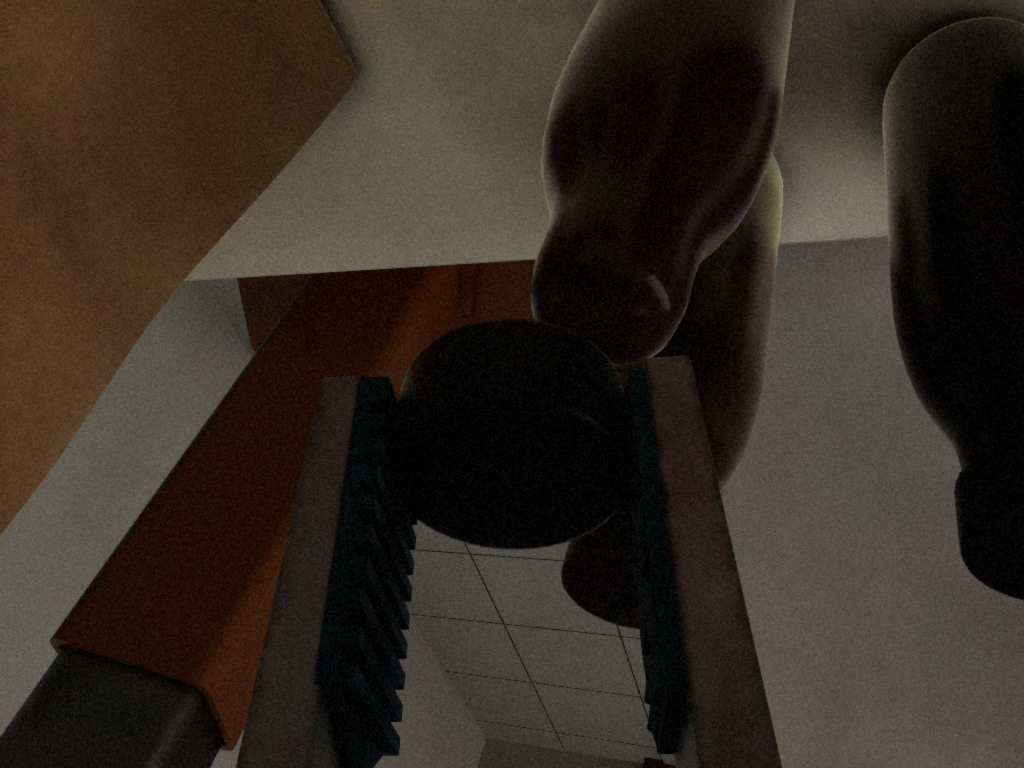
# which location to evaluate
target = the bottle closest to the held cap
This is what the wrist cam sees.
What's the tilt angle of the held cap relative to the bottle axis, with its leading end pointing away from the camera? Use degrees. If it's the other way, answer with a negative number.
+3
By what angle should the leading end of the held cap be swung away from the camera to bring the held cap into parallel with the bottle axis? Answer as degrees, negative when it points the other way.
-3
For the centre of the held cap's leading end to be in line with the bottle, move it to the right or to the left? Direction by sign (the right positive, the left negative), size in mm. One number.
+8
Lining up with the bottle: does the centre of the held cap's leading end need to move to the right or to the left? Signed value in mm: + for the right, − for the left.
+8
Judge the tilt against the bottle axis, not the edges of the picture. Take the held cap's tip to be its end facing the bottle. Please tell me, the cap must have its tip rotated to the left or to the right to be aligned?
To the right.
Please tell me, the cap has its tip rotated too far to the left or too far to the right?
Too far to the left.
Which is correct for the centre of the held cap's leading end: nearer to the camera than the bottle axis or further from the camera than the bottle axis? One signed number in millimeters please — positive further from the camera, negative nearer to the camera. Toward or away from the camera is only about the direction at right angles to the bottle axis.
-4
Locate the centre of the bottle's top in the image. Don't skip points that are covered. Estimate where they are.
[599, 319]
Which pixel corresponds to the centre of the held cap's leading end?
[513, 400]
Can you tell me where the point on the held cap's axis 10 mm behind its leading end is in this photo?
[510, 454]
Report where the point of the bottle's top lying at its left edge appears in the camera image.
[538, 298]
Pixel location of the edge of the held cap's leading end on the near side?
[537, 317]
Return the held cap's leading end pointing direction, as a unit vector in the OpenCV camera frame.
[0.03, -0.70, 0.71]
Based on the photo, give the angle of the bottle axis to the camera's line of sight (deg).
41
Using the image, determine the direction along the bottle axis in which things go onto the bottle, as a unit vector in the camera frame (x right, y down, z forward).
[0.27, -0.68, 0.68]
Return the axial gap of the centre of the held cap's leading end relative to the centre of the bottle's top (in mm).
27
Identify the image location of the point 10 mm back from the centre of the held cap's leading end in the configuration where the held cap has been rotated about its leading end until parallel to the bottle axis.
[492, 452]
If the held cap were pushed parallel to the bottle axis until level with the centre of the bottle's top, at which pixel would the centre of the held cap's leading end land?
[557, 285]
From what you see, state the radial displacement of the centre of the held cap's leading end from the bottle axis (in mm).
9
